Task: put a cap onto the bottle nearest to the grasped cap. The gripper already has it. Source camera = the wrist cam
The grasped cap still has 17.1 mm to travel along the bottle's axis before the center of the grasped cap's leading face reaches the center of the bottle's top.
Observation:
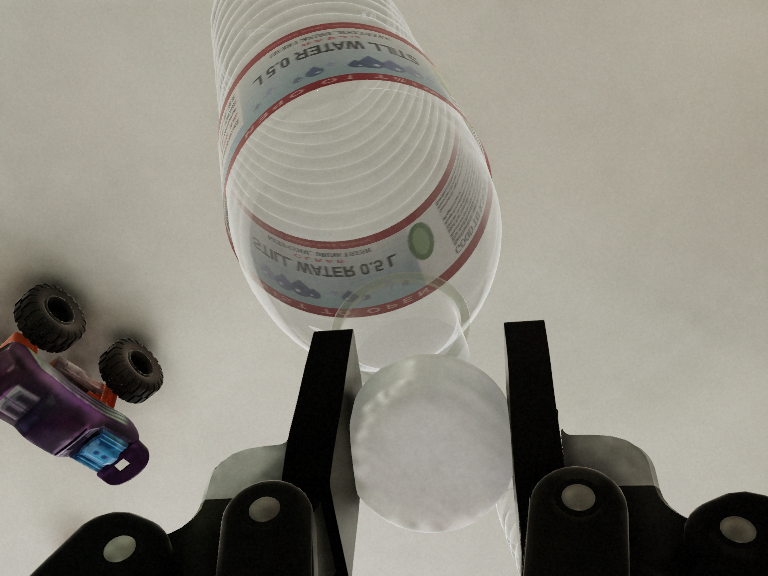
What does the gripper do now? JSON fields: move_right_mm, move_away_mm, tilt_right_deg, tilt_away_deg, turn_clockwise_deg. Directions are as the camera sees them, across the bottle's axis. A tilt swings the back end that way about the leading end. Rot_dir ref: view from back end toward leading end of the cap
{"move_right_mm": 0.0, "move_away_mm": -0.5, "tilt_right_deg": 9, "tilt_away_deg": 22, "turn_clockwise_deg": 0}
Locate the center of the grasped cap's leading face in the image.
[431, 430]
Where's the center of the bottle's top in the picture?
[411, 365]
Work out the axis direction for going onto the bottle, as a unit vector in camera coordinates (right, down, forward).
[-0.17, -0.57, 0.81]
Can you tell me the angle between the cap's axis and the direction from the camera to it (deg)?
24.9
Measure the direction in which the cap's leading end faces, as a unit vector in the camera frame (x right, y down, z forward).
[0.08, -0.28, 0.96]
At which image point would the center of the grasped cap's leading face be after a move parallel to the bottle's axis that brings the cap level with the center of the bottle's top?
[411, 367]
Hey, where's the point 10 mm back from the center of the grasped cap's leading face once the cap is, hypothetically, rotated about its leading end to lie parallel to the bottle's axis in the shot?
[444, 472]
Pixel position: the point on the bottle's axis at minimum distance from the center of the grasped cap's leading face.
[430, 428]
